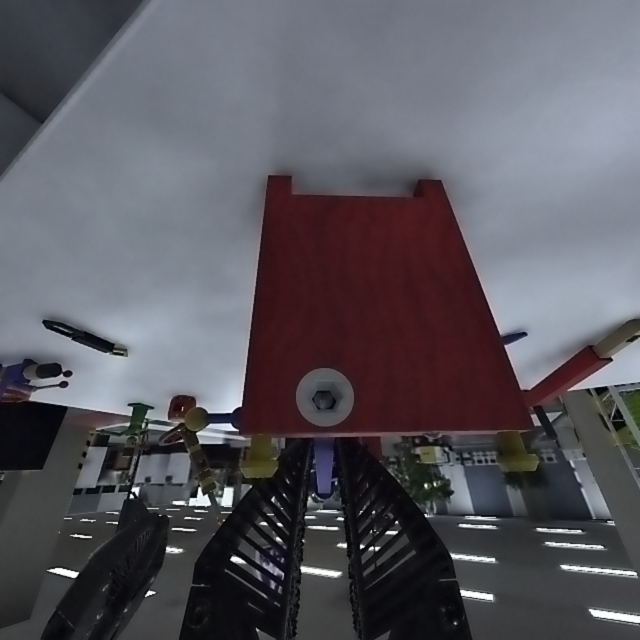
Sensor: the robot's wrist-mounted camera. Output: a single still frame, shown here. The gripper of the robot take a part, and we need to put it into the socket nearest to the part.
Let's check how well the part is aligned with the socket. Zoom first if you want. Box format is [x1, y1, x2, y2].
[280, 330, 380, 430]
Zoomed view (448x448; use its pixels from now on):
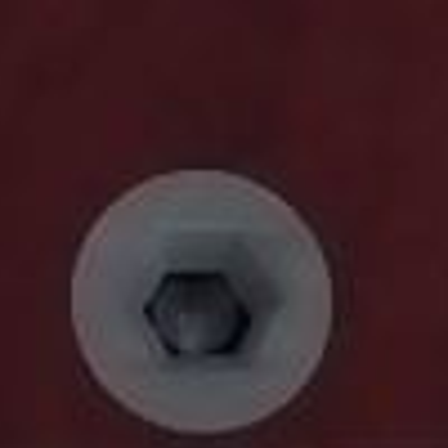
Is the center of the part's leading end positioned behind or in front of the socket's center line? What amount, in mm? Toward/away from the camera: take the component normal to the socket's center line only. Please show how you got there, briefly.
Leading end at [194, 258], socket at [194, 325]
Gap along the axis ≈ 1.4 mm
Pushed straight in, it lands at [195, 252]
Its miss has a component of 71.8 px away from the viewer
Scale that way ≈ 15.62 px/mm
Offset = 71.8 / 15.62 = 4.6 mm
So: behind, 4.6 mm
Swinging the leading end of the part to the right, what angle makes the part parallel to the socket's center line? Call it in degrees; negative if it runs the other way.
6
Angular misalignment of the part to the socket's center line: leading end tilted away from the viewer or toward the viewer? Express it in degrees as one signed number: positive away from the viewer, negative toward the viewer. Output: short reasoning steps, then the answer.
Leading end at [194, 258]
10 mm back along its center line: [195, 324]
If it were straight, that would be at [186, 297]
The difference has a component of 24.9 px toward the viewer
At about 13.93 px/mm, that's 24.9 / 13.93 = 1.8 mm
Its back end leans asin(1.8 / 10) = 10° that way, so its leading end points away from the viewer
So: 10
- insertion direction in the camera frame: [0.04, -0.50, -0.87]
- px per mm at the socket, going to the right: 15.9
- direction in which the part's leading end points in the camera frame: [-0.01, -0.66, -0.75]
